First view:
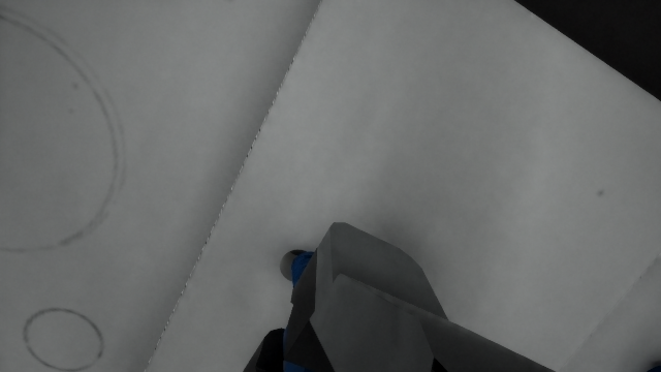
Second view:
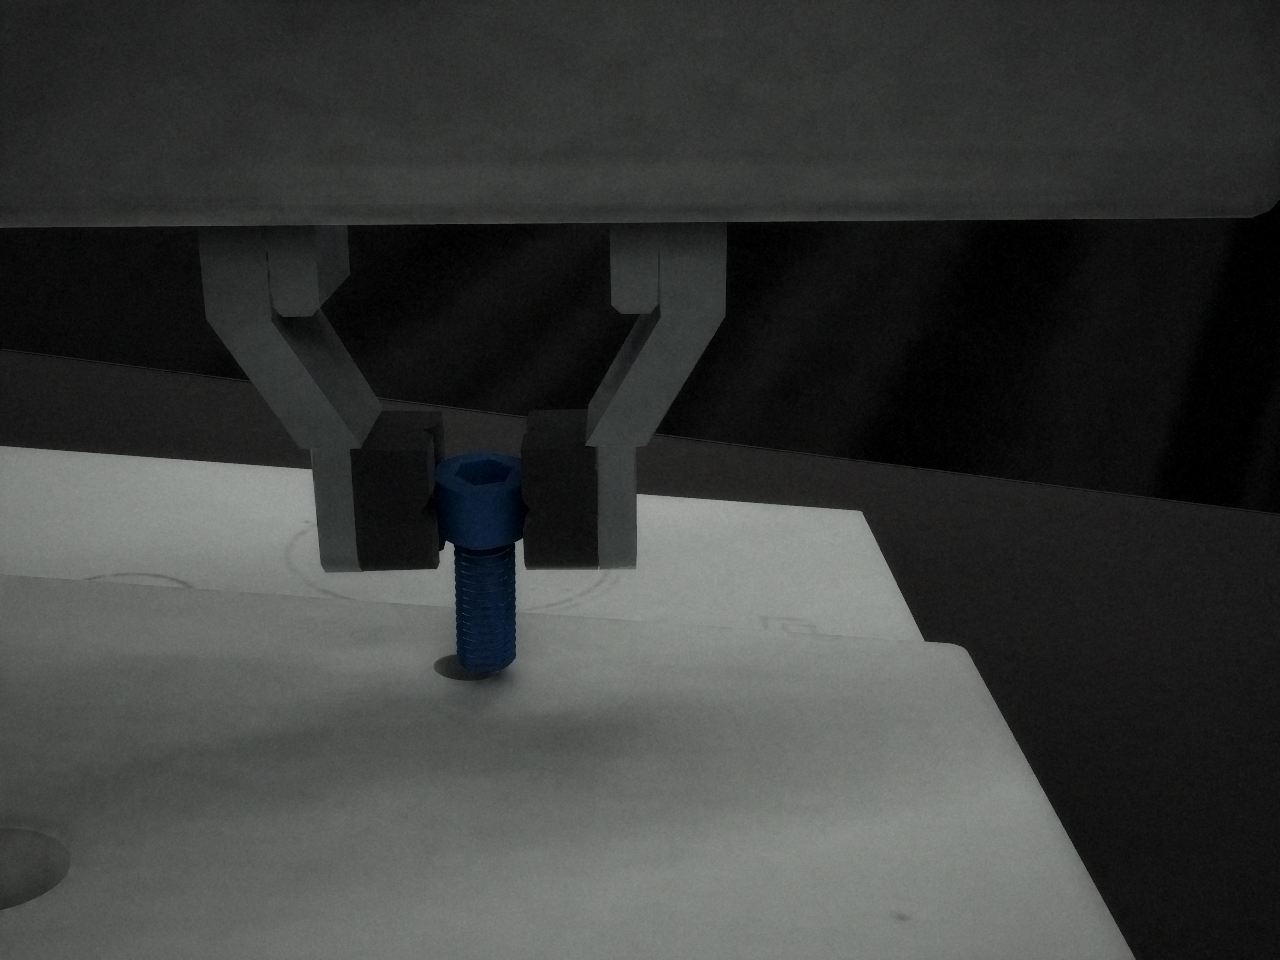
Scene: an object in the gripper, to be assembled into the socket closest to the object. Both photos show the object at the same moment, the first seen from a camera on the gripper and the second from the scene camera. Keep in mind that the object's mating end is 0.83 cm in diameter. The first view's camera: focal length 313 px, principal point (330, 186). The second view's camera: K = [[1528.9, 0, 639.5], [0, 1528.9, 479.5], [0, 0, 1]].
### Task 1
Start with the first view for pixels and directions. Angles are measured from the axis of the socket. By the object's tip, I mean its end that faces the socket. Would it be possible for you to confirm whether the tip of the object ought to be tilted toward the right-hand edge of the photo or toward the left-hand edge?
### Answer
It ought to be tilted toward the right-hand edge.
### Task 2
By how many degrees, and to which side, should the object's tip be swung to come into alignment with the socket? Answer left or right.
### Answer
7.6 degrees, right
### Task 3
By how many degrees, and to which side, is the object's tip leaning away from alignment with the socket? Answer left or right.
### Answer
7.6 degrees, left
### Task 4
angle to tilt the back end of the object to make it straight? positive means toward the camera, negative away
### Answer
+6.8°
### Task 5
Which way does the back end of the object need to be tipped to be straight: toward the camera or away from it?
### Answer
The back end needs to be tipped toward the camera.
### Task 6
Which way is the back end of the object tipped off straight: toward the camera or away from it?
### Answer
The back end is tipped away from the camera.
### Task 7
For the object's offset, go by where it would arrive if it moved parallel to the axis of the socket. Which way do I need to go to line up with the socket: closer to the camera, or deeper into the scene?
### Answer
Deeper into the scene.
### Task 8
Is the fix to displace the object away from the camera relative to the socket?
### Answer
Yes
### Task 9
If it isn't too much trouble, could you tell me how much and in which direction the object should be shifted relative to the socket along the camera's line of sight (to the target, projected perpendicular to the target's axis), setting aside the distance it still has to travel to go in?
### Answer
2.0 mm away from the camera
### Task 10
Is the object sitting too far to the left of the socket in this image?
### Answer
No
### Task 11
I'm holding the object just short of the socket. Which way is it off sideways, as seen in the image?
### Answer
Right.
